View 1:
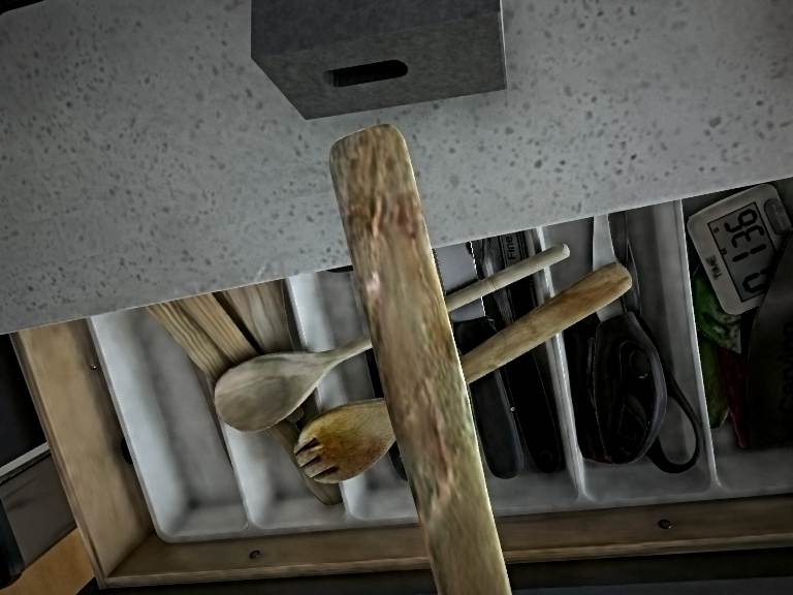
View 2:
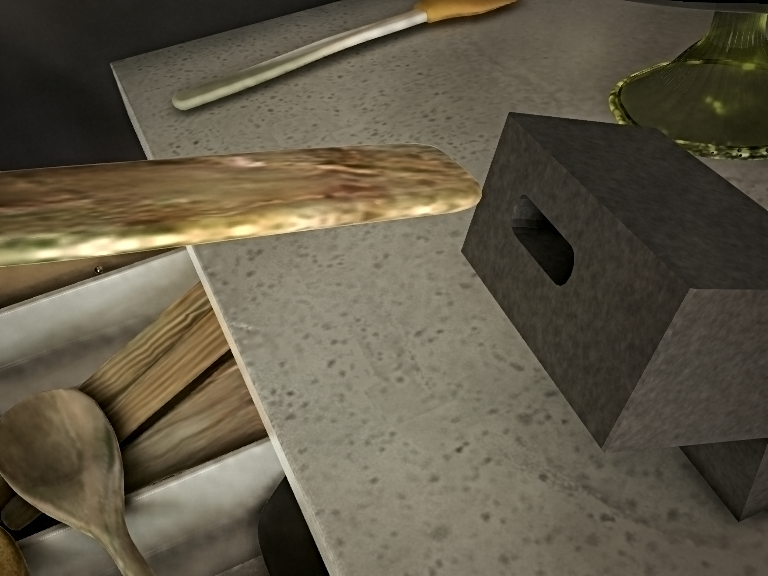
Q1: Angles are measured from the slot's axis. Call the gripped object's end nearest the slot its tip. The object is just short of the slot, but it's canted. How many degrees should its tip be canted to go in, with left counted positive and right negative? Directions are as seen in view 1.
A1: -12°
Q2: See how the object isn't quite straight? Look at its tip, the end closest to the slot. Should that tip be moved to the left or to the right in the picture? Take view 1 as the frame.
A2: Right
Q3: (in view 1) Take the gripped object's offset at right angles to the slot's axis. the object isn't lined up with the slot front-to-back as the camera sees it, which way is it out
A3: forward, toward the camera
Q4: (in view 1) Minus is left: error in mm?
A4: -1.7 mm
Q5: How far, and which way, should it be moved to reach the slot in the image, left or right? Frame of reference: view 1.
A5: 1.7 mm right
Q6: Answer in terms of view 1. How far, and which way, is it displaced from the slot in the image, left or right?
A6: 1.7 mm left
